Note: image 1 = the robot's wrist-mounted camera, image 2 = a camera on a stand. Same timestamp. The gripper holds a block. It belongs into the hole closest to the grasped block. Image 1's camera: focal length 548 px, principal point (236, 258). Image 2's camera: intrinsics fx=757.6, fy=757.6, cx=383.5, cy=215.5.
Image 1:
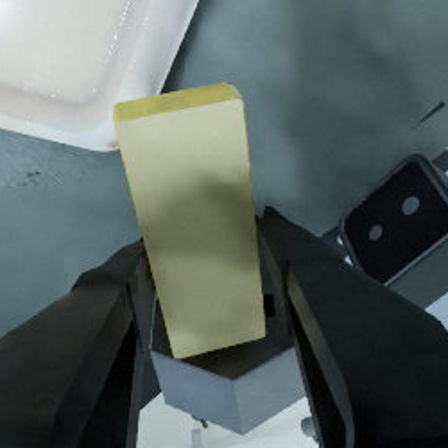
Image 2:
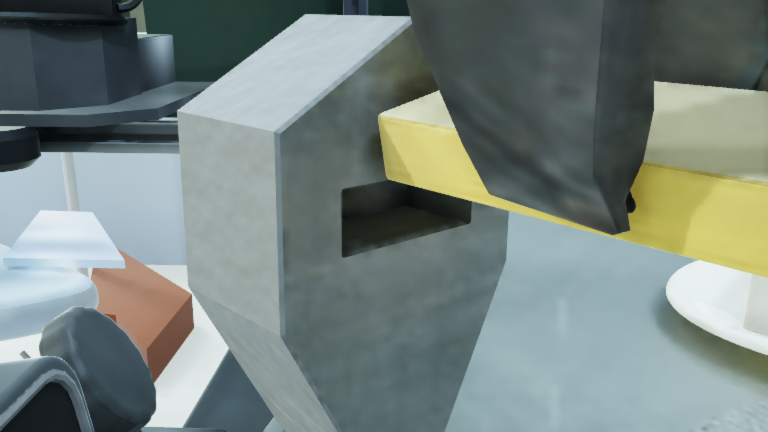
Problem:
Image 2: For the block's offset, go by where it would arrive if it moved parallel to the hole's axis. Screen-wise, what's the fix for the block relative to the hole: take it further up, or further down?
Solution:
Take it further down on the screen.
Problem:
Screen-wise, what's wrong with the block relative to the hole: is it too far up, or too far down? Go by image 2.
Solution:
It's too far up on the screen.
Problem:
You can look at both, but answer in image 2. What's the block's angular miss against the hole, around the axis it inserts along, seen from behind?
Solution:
12 degrees counterclockwise
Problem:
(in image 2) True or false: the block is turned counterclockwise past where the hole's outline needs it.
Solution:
True
